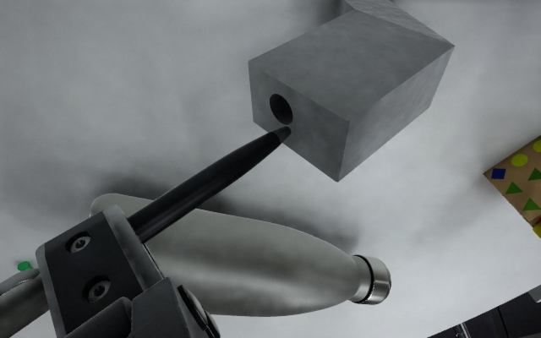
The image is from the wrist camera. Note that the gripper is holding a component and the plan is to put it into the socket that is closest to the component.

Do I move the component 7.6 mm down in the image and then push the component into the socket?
No. That move goes the wrong way. Shift the component 7.6 mm up in the image. Then slide it straight in.
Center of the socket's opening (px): (280, 109)
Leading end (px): (288, 129)
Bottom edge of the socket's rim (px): (289, 124)
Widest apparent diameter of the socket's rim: 34 px
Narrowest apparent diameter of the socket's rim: 18 px
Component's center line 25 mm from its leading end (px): (233, 165)
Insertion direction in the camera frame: [0.74, -0.52, 0.43]
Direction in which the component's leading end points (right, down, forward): [0.74, -0.52, 0.42]
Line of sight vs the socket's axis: 58 deg
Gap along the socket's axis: 2.0 mm
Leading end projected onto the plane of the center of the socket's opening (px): (292, 127)
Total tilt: 1 deg
